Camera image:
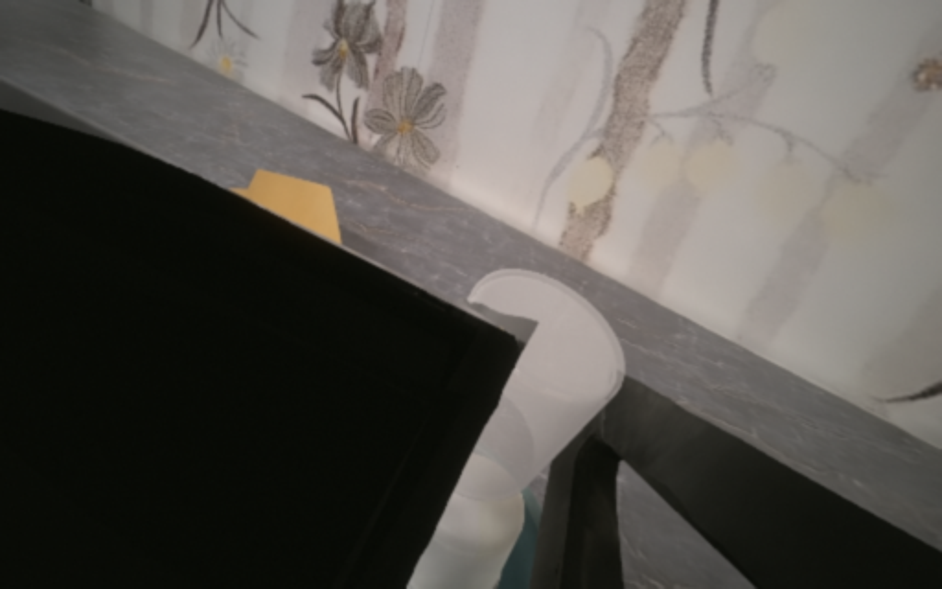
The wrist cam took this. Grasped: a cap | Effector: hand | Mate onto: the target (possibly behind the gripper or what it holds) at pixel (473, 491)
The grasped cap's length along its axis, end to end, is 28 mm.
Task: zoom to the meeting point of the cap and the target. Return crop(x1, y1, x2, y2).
crop(260, 240, 600, 580)
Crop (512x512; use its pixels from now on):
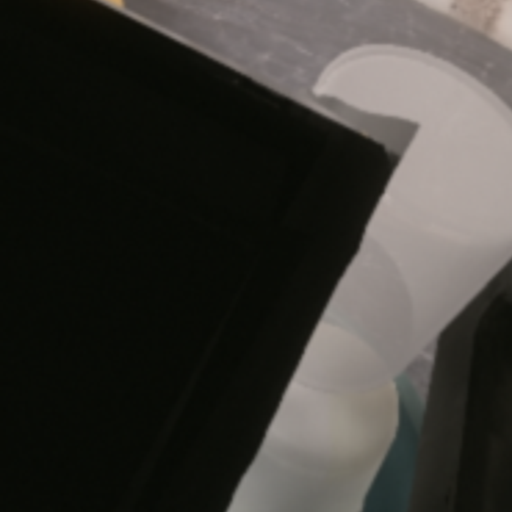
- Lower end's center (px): (321, 288)
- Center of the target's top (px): (321, 379)
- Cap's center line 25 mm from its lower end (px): (427, 149)
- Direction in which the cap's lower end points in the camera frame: [-0.41, 0.69, 0.59]
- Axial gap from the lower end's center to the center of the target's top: 17.7 mm
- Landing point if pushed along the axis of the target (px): (286, 383)
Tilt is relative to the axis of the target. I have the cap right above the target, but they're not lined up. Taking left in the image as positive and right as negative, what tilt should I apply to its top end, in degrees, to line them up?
12°
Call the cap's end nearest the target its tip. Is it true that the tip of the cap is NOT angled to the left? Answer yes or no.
no
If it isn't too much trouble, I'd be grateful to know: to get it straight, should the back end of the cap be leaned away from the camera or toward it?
Away
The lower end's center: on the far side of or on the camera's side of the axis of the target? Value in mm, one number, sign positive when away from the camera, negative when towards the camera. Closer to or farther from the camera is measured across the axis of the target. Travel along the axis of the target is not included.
-2.7
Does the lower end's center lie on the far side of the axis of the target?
No
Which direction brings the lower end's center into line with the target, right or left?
Right
